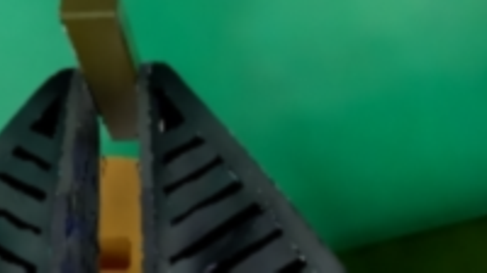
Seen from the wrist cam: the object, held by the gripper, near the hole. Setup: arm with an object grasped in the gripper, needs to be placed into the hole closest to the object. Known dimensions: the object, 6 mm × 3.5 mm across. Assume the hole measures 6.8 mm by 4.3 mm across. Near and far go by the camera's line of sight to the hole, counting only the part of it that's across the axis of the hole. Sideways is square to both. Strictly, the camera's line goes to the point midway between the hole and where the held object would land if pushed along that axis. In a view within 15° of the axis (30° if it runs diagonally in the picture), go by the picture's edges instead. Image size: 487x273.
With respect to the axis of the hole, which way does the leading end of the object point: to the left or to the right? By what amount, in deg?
left, 0.9°
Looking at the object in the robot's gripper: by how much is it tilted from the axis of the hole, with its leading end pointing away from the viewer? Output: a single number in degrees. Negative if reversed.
-0.6
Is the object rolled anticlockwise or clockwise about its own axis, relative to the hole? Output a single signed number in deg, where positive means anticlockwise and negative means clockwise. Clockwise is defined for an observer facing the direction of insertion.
-0.3
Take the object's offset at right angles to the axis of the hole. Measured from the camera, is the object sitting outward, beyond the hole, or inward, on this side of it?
Outward
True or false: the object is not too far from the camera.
False
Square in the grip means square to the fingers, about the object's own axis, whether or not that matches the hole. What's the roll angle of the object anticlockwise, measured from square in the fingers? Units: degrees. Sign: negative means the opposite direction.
-3.0
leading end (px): (134, 128)
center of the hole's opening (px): (106, 253)
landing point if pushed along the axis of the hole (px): (161, 196)
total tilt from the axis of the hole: 1.1°
